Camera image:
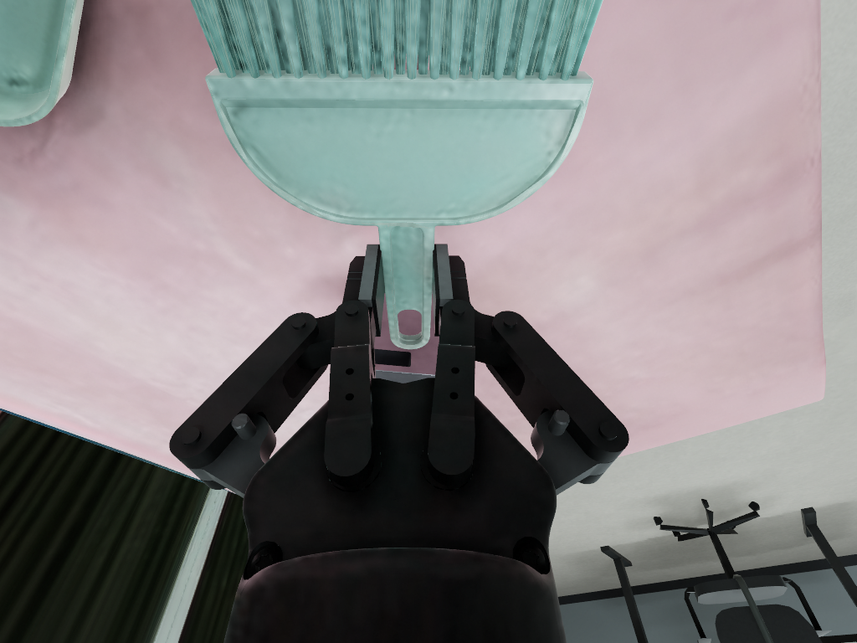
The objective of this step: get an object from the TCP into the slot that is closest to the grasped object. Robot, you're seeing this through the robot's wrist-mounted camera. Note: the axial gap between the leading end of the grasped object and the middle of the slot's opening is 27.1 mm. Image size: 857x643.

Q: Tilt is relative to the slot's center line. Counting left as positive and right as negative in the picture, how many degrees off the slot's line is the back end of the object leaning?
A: 8.5°

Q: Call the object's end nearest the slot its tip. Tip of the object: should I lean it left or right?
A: Left.

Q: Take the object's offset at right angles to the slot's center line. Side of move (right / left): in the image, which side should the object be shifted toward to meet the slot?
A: Left

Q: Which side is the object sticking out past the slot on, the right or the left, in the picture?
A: right

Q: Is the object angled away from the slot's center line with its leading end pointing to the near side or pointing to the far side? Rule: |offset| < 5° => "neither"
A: neither

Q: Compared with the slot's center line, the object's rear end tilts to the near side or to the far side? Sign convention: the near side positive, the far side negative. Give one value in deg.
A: +1.2

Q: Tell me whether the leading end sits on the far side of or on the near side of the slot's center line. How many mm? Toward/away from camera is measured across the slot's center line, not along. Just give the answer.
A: 10.7 mm to the near side

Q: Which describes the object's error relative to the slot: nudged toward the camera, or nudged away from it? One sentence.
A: It's nudged toward the camera.
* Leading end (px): x=410, y=344
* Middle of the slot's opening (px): x=390, y=357
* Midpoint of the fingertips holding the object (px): x=408, y=269
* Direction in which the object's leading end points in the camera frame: [-0.01, 0.69, 0.72]
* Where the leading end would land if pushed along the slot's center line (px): x=404, y=374
